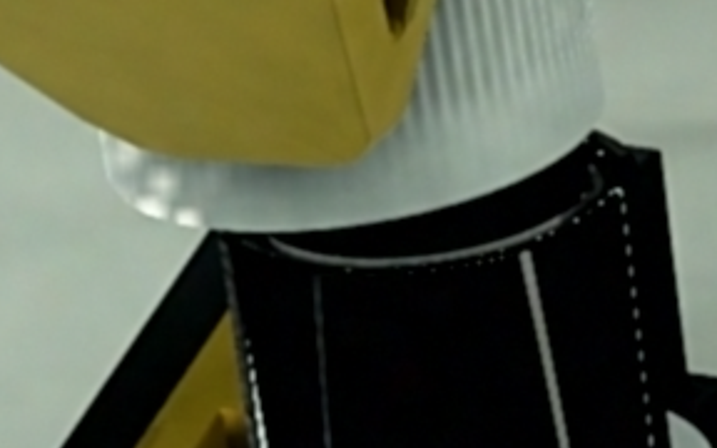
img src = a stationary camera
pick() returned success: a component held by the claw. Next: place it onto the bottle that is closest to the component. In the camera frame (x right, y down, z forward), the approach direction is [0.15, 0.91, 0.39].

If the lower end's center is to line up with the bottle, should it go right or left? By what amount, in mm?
3.4 mm right
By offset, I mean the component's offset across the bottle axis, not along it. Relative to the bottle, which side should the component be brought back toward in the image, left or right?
Right
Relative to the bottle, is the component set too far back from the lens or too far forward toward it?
Too far forward toward the lens, 1.4 mm.
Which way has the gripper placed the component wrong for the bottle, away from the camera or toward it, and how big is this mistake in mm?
Toward the camera, 1.4 mm.
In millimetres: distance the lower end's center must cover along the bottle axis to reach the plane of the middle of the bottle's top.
4.5 mm
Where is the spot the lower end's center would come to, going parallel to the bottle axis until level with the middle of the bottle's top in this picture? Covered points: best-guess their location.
[366, 211]
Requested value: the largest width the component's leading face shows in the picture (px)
503
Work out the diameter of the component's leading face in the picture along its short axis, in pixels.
174
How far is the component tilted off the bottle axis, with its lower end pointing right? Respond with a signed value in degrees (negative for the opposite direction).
1
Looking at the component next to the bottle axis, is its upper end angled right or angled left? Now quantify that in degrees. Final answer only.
1 degree left
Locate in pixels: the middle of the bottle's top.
[425, 193]
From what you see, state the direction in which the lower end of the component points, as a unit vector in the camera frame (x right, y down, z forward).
[0.17, 0.91, 0.38]
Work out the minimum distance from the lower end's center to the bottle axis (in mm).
3.6
